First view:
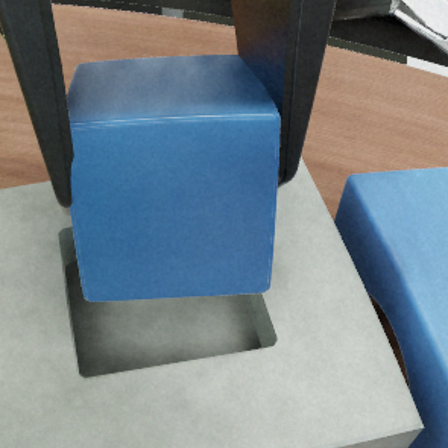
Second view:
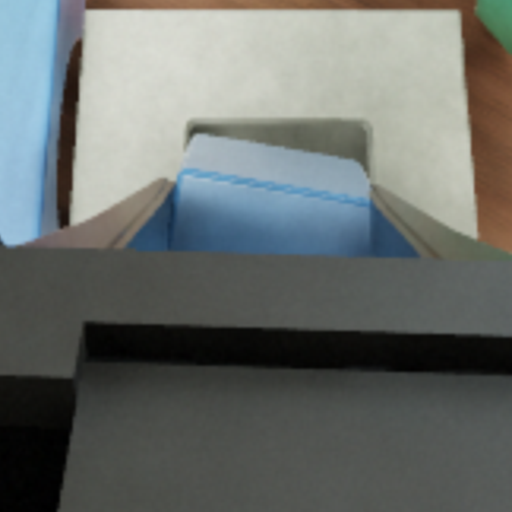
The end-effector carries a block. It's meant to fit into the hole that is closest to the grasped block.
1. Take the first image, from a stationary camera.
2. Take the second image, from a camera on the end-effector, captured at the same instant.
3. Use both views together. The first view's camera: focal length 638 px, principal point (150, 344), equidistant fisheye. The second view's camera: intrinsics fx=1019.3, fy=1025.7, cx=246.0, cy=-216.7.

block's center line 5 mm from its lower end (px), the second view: (264, 244)
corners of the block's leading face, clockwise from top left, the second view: (191, 131), (363, 160), (338, 343), (162, 312)
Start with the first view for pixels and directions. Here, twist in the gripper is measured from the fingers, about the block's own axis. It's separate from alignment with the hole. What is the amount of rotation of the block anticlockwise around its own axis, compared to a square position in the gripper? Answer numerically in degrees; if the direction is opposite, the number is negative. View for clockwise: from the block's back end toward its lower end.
-8
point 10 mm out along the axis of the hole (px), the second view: (280, 217)
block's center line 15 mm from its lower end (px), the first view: (170, 168)
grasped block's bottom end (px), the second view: (264, 235)
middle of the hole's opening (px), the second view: (279, 219)
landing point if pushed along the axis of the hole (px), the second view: (263, 236)
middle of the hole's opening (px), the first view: (161, 282)
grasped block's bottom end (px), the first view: (173, 248)
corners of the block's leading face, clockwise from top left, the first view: (93, 211), (246, 203), (272, 295), (83, 305)
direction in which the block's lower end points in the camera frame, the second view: [0.02, 0.16, 0.99]
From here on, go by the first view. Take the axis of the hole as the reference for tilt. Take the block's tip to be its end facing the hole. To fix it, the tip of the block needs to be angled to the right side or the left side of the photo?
It needs to be angled to the left side.
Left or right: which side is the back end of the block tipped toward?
Left
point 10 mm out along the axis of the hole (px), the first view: (161, 243)
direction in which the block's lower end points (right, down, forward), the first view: [0.06, 0.74, 0.67]
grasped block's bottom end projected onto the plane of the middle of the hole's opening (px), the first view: (173, 268)
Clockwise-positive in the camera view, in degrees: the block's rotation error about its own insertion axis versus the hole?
9°
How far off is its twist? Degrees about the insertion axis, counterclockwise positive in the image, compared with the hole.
-9
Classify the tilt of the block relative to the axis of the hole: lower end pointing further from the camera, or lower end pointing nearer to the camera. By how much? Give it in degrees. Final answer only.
15° nearer
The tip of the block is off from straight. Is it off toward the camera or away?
toward
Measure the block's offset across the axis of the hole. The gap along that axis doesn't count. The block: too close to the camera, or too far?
Too far
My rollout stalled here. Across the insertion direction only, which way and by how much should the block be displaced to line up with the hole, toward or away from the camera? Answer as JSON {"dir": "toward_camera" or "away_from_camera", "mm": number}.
{"dir": "toward_camera", "mm": 3}
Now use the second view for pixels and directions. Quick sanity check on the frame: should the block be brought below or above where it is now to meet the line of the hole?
Above
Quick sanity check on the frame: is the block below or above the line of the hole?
Below
